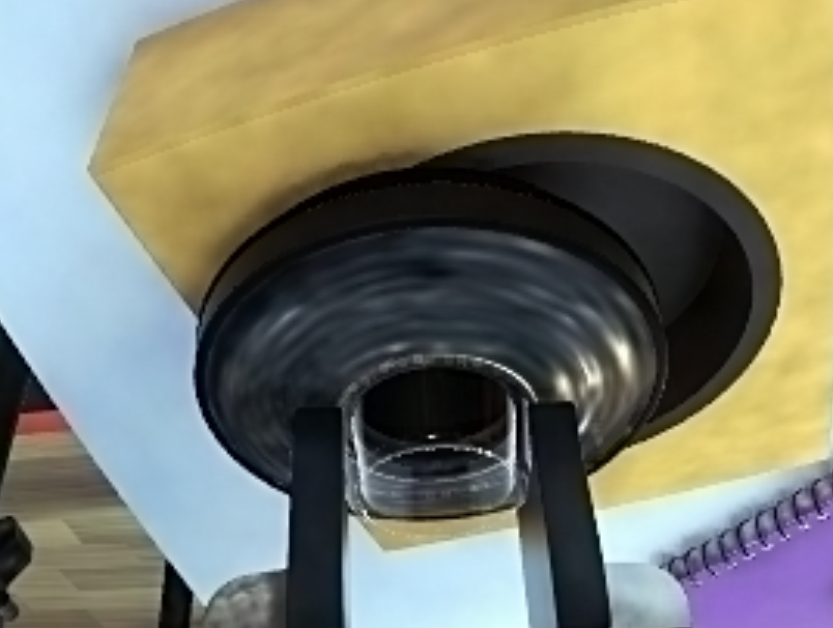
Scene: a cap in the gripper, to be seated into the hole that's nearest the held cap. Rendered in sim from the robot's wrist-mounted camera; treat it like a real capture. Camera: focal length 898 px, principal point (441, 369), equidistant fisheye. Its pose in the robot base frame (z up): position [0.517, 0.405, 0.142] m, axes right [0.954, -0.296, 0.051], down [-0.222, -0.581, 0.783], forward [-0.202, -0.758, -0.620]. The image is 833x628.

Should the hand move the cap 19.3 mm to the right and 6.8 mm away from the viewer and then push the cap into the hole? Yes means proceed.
Yes. It's already straight, so go ahead.

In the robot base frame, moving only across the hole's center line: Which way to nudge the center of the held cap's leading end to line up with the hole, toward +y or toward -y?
-y

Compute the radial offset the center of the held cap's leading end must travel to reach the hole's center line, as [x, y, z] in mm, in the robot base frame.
[17.6, -10.4, 0.0]

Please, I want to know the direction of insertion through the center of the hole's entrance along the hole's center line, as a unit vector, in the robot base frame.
[0.00, 0.00, -1.00]

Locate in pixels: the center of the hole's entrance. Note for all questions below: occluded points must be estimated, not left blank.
(540, 334)

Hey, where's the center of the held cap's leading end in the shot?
(428, 329)

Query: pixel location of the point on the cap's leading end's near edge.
(399, 168)

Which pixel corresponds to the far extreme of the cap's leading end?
(449, 444)

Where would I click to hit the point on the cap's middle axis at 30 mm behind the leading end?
(437, 475)

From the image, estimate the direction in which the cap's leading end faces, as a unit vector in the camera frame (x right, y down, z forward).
[-0.05, -0.76, 0.64]

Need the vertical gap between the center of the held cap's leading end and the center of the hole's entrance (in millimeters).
1.8 mm

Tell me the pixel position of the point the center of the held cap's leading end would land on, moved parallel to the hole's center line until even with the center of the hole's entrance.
(428, 321)

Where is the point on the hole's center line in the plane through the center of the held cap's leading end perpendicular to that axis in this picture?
(541, 342)
